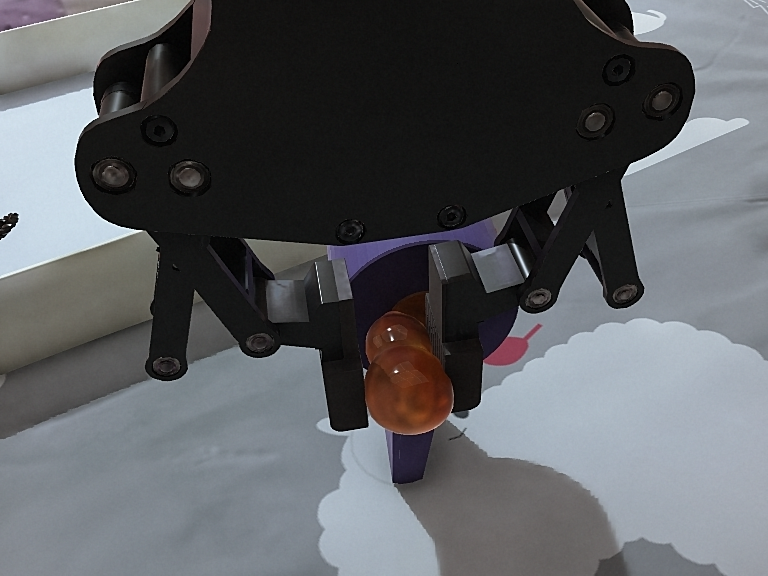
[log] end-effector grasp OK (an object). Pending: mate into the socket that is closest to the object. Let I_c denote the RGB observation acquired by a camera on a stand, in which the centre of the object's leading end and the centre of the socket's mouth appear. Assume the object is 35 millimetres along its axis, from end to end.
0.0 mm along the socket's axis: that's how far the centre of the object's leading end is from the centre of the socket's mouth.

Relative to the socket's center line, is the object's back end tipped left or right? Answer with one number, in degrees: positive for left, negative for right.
-1
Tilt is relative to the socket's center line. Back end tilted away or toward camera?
toward
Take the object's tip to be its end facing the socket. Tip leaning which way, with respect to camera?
Away from the camera.
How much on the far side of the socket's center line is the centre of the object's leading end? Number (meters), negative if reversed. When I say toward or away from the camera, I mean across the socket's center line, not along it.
-0.0025
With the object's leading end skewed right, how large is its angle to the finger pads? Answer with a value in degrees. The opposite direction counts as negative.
3
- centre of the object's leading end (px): [392, 316]
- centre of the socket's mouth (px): [427, 317]
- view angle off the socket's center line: 43°
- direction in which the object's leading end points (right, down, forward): [-0.11, -0.52, 0.85]
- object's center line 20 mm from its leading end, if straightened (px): [404, 379]
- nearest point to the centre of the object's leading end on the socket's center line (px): [427, 317]
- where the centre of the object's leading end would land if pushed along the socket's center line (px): [392, 316]
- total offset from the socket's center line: 0.0082 m
